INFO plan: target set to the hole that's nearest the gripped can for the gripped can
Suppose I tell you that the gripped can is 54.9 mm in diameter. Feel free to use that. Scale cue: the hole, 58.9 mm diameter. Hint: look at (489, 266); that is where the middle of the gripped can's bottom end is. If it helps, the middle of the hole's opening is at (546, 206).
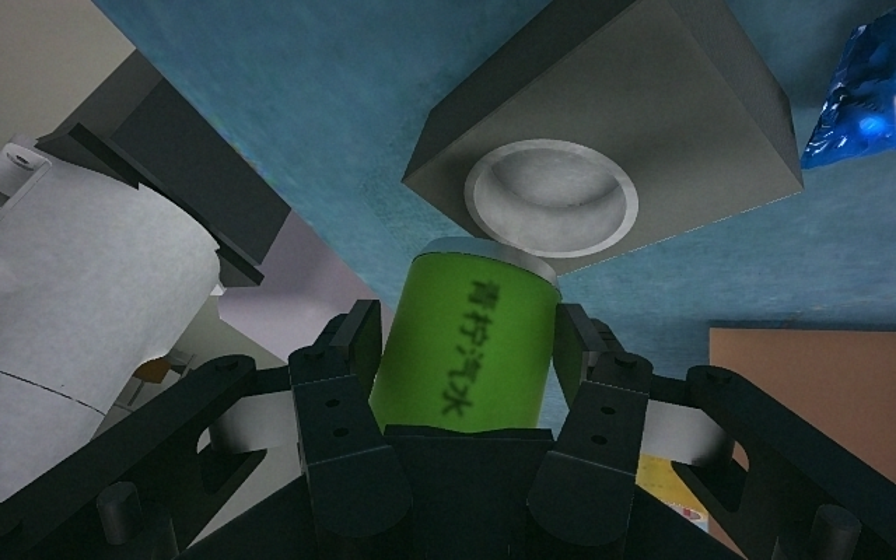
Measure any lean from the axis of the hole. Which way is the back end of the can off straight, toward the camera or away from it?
Away from the camera, by 14°.

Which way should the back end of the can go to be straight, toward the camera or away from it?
Toward the camera, by 14°.

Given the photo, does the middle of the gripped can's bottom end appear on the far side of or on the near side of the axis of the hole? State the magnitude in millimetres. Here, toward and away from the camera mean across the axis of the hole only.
0.7 mm to the near side

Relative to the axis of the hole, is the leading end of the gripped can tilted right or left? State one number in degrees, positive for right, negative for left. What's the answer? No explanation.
1

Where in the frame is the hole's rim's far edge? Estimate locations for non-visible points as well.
(534, 249)

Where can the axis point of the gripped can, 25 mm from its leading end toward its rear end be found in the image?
(473, 332)

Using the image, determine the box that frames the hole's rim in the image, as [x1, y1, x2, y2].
[474, 148, 626, 252]

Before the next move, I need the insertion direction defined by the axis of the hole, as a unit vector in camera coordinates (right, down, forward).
[0.25, -0.82, 0.51]

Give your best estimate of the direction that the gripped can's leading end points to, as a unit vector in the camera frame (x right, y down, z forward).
[0.26, -0.92, 0.28]

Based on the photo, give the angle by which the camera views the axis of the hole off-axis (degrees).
48

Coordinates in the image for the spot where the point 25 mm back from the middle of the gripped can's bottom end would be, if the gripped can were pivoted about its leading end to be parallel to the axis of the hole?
(474, 326)

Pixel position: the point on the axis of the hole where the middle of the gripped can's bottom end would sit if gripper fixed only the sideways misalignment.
(533, 276)
